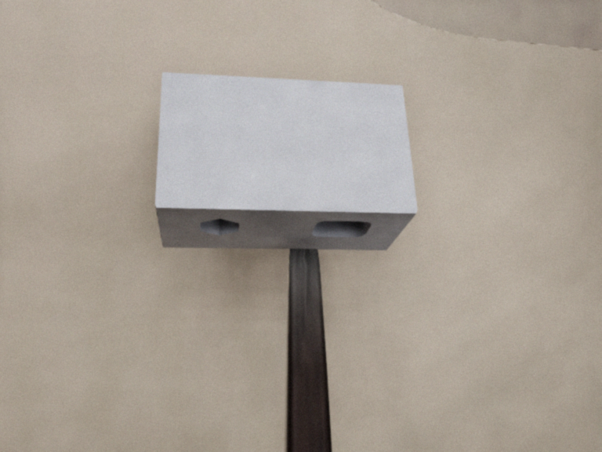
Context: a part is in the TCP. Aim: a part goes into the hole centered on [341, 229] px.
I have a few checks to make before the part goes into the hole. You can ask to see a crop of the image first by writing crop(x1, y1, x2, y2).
crop(160, 180, 410, 430)
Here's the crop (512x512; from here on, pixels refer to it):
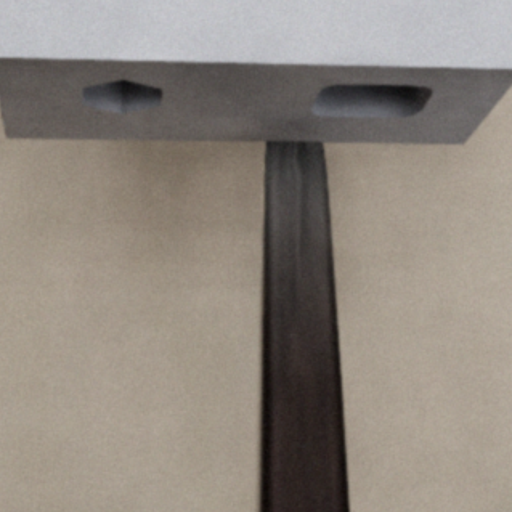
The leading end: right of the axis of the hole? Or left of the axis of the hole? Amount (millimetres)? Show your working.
Leading end at x=294, y=142, hole at x=371, y=101
Gap along the axis ≈ 1.6 mm
Pushed straight in, it lands at x=293, y=125
Its miss has a component of 78.6 px left
Scale that way ≈ 11.1 px/mm
Offset = 78.6 / 11.1 = 7.1 mm
Answer: left, 7.1 mm
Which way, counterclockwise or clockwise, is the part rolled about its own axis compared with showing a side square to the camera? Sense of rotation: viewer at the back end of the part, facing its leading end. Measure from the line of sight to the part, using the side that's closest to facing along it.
clockwise
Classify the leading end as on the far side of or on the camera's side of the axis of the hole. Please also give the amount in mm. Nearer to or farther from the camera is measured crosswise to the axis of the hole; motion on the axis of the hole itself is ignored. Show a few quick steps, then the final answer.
Leading end at x=294, y=142, hole at x=371, y=101
Gap along the axis ≈ 1.6 mm
Pushed straight in, it lands at x=293, y=125
Its miss has a component of 19.7 px away from the camera
Scale that way ≈ 3.96 px/mm
Offset = 19.7 / 3.96 = 5.0 mm
Answer: far side, 5.0 mm
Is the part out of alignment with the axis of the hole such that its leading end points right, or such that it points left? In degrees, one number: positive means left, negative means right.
-1
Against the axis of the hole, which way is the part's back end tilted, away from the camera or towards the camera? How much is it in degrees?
away, 3 degrees
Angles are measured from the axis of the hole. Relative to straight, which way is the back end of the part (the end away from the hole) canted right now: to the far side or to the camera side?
Far side
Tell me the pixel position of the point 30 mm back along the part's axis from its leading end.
x=302, y=485
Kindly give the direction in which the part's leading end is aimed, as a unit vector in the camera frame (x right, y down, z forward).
[-0.02, -0.94, 0.33]
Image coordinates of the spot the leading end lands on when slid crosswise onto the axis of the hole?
x=372, y=118
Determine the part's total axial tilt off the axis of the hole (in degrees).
3 degrees
